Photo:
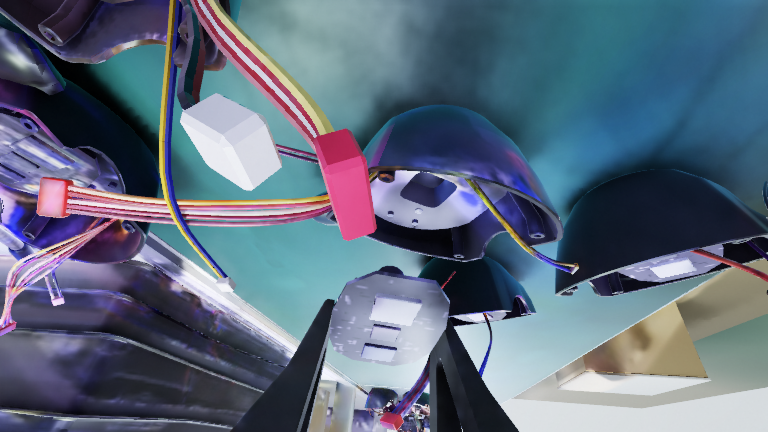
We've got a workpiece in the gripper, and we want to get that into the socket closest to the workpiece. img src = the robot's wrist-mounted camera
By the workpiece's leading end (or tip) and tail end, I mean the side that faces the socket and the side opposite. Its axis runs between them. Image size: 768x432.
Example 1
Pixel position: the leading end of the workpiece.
[390, 272]
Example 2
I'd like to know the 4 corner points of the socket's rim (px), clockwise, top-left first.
[419, 169], [461, 185], [435, 209], [396, 195]
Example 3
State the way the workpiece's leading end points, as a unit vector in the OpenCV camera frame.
[0.07, -0.69, 0.72]
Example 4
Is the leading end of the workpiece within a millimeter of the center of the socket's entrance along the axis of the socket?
No
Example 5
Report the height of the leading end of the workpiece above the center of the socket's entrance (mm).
36 mm
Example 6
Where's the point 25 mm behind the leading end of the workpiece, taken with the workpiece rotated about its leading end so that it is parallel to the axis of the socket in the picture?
[385, 333]
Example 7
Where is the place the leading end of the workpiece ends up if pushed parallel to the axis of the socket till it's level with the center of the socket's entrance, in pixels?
[395, 204]
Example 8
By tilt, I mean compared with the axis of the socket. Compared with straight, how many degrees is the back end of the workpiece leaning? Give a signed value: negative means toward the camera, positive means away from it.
-12.0°
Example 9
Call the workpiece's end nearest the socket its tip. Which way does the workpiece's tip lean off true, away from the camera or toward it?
Away
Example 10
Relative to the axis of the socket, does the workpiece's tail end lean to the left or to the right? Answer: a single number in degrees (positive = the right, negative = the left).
1.1
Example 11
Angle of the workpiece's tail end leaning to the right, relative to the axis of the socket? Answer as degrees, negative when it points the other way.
1.1
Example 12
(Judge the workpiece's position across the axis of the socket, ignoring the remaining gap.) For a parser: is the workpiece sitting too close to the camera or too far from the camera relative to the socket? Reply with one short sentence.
It is too far from the camera.
